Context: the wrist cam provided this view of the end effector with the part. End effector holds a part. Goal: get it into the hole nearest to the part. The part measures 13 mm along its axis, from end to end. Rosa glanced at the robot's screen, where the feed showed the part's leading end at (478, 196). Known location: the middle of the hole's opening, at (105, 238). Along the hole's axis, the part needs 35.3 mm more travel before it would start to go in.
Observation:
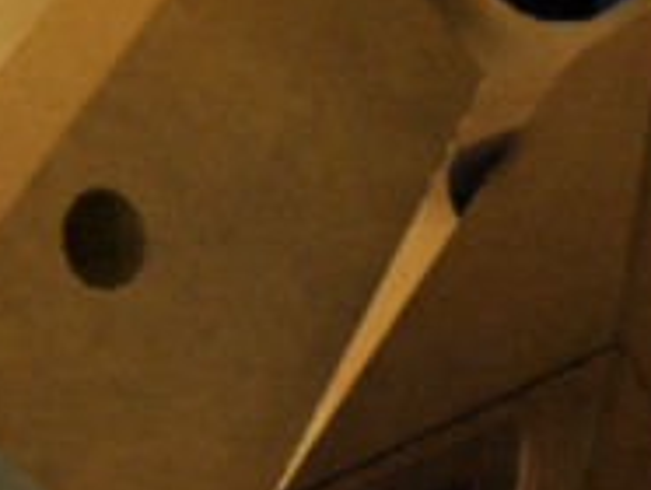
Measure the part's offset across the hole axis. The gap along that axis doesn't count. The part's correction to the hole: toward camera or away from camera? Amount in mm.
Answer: Toward camera, 4 mm.

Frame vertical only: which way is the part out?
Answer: Toward the bottom

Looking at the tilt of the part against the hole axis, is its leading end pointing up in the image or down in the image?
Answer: down

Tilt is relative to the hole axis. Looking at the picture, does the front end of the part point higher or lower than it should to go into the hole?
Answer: lower
